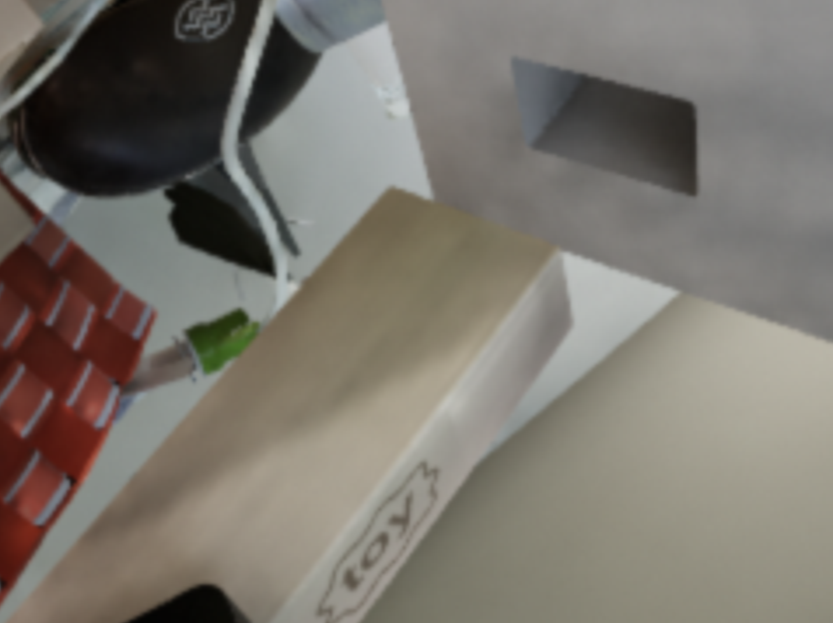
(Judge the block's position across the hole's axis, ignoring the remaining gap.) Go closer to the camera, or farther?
Closer.

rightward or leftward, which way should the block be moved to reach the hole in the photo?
rightward

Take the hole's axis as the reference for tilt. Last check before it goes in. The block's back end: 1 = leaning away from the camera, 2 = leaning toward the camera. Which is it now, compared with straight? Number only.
1

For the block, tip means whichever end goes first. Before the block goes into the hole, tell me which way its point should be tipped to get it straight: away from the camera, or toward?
Away

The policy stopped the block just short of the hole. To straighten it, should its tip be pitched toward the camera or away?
Its tip should be pitched away from the camera.
